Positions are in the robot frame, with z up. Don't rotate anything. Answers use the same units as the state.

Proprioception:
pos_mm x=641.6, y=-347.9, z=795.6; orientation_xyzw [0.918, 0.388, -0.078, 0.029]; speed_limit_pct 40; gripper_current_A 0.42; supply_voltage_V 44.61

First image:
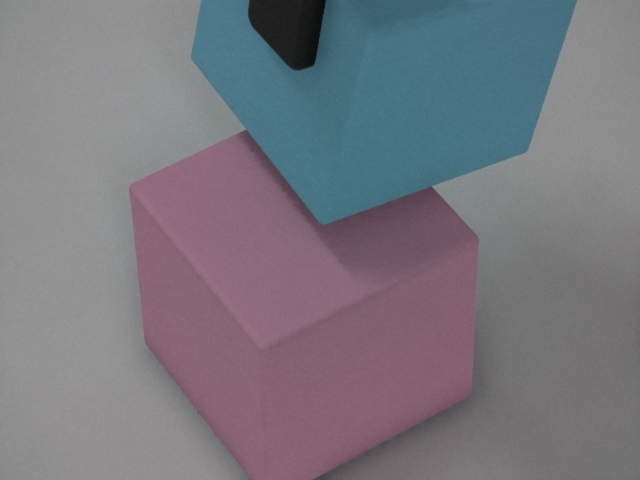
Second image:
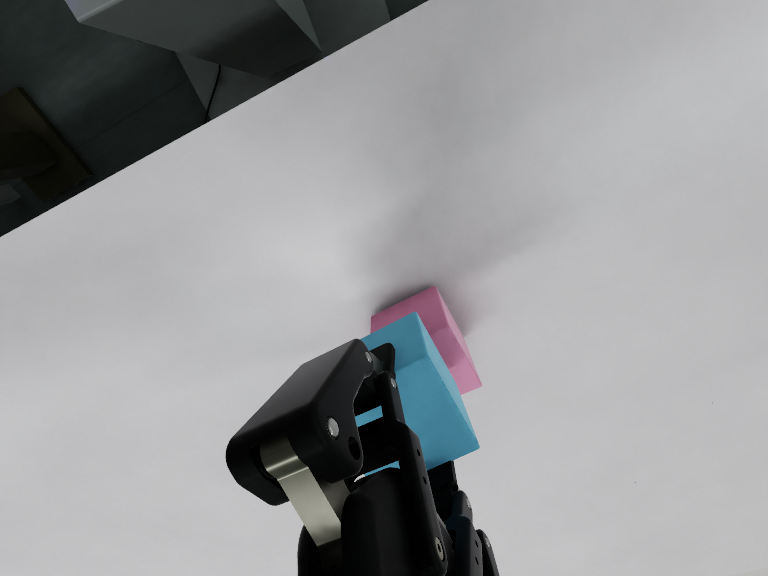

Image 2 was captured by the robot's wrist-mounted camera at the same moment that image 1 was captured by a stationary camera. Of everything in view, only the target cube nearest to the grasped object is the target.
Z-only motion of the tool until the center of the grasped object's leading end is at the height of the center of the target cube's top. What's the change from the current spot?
x=0.0, y=0.0, z=-10.3

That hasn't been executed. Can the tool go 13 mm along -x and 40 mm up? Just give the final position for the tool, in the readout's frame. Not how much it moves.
x=628.6, y=-347.9, z=835.6
